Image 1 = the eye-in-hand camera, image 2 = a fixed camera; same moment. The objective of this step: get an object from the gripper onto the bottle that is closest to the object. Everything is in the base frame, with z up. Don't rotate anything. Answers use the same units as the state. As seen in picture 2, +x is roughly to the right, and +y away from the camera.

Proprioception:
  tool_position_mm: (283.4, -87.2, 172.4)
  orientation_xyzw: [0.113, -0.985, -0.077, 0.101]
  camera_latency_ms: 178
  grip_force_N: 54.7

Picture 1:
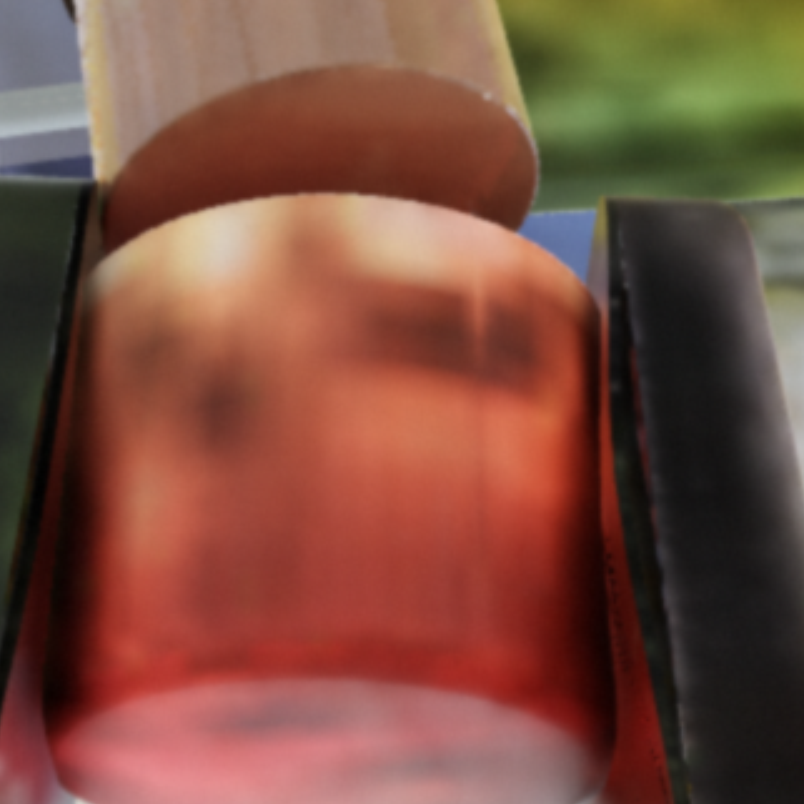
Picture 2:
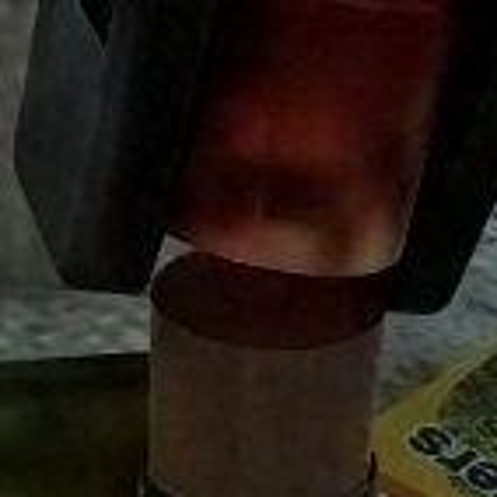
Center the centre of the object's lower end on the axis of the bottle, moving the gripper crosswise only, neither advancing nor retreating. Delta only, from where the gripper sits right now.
(0.5, -3.2, 0.0)
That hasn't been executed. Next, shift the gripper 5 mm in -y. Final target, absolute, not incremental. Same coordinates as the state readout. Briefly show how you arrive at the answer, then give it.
Now at (283.4, -87.2, 172.4)
Move by (0.0, -5.0, 0.0)
x: 283.4 + 0.0 = 283.4
y: -87.2 - 5.0 = -92.2
z: 172.4 + 0.0 = 172.4
Answer: (283.4, -92.2, 172.4)
